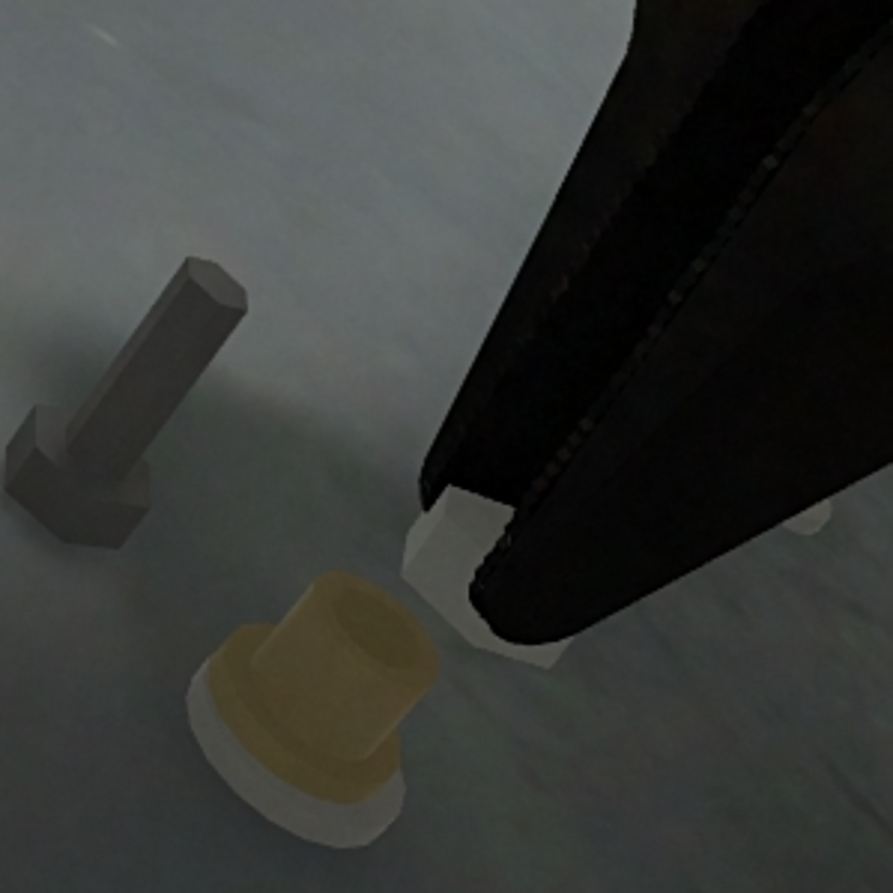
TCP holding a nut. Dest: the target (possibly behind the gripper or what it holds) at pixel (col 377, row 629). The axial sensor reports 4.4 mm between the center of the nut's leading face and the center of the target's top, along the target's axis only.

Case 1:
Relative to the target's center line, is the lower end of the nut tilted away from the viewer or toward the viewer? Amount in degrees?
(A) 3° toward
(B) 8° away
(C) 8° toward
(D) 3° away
A

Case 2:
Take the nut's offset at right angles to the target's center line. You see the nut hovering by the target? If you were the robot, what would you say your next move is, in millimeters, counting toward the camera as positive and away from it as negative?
+3.8 mm

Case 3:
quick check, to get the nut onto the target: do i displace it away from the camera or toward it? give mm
toward the camera, 3.8 mm

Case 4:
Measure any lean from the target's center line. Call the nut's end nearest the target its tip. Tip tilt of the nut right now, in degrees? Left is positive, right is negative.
-5°

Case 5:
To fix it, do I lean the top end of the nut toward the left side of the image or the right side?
Right side
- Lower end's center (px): (478, 600)
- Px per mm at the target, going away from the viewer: 7.2
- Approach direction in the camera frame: [-0.60, 0.60, 0.53]
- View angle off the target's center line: 63°
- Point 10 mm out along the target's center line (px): (472, 518)
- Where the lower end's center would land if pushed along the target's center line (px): (437, 646)
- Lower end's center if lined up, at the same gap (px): (418, 581)
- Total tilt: 5°
